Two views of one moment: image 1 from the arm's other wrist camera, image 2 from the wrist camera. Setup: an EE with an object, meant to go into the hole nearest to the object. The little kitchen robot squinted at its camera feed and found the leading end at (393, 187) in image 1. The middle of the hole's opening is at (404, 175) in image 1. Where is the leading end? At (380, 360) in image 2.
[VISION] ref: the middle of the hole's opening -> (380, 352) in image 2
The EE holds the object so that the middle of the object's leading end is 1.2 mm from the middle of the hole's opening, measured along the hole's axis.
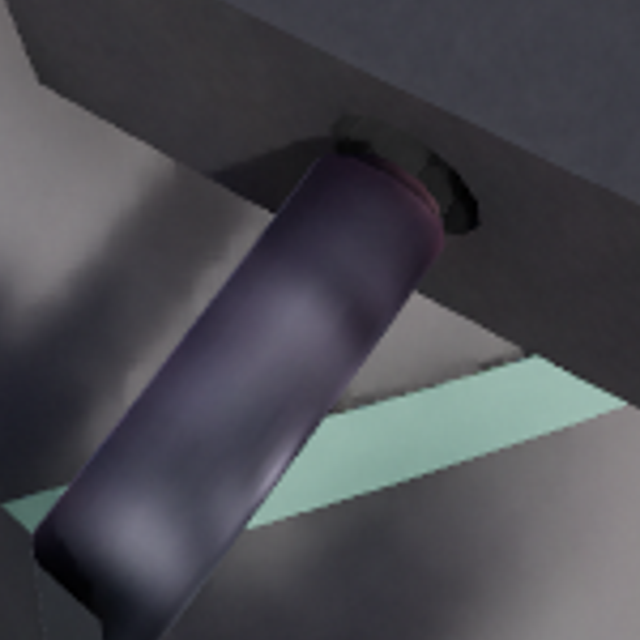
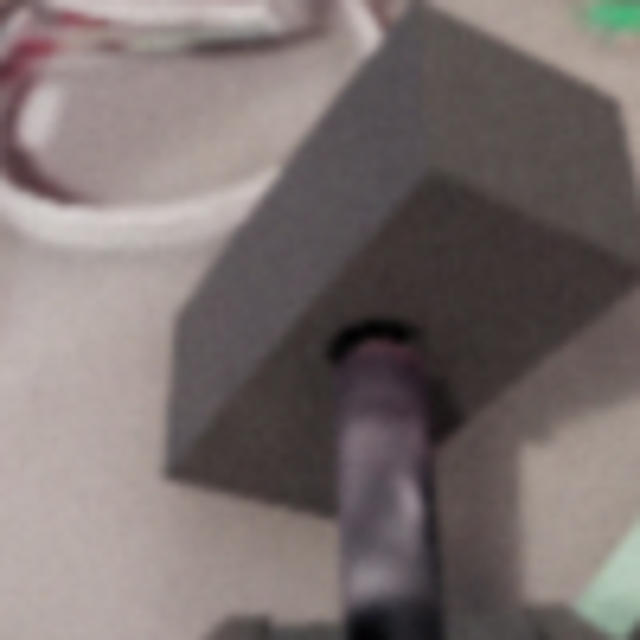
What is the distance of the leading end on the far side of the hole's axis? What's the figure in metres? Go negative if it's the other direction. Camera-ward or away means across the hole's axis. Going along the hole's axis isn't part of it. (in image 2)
+0.0002
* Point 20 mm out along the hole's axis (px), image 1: (238, 390)
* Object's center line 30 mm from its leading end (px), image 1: (141, 521)
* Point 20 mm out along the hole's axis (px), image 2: (384, 494)
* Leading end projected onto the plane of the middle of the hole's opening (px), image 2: (380, 353)
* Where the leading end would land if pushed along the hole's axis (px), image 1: (402, 175)
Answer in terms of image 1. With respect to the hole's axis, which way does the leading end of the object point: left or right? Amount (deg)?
Left, 1 degree
